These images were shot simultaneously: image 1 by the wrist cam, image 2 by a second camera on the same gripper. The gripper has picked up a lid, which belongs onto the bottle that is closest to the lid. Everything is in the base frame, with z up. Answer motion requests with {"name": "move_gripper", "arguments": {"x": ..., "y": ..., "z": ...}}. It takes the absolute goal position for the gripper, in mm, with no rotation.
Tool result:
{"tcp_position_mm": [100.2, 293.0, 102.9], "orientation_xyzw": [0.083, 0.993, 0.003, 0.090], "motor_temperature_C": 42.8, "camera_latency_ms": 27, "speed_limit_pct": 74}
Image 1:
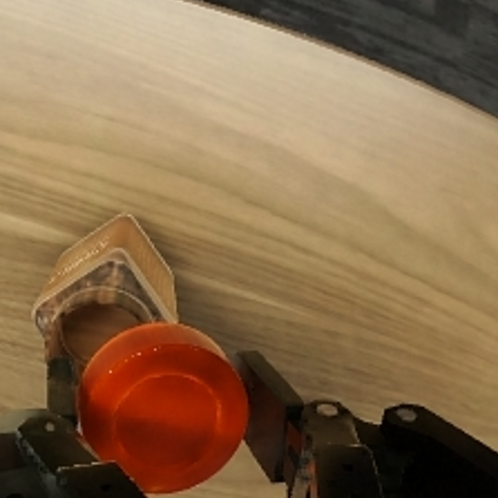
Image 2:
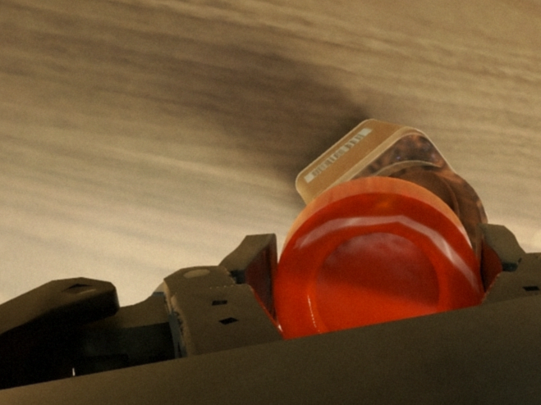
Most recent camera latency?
27 ms

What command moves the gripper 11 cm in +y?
{"name": "move_gripper", "arguments": {"x": 100.2, "y": 403.0, "z": 102.9}}
